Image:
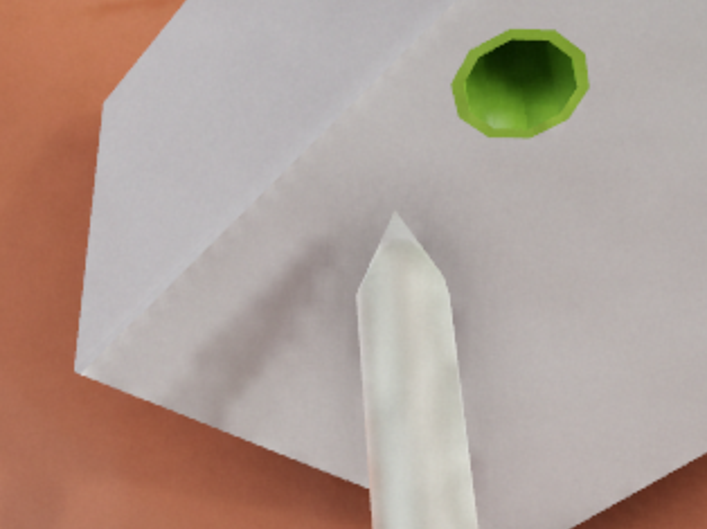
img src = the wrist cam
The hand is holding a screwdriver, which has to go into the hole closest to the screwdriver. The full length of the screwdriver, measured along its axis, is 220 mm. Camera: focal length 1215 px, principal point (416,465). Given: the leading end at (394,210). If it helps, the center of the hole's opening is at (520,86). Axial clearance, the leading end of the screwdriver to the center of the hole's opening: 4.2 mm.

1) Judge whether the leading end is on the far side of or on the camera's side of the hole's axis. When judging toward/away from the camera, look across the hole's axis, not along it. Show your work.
Leading end at (394,210), hole at (520,86)
Gap along the axis ≈ 4.2 mm
Pushed straight in, it lands at (390,155)
Its miss has a component of 50.8 px away from the camera
Scale that way ≈ 14.26 px/mm
Offset = 50.8 / 14.26 = 3.6 mm
Answer: far side
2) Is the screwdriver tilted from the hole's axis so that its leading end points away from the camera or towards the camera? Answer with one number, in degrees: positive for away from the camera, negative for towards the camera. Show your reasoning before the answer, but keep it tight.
If it were straight, the screwdriver would be seen about 45° from end-on
It's seen about 46° from end-on
Its rear end leans 46 - 45 = 1° away from the camera, so its leading end points towards the camera
Answer: -1
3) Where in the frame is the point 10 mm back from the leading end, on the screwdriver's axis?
(408,357)
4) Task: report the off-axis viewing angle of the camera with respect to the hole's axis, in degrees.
41
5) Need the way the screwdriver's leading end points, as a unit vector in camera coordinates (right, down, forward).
[-0.08, -0.84, 0.54]
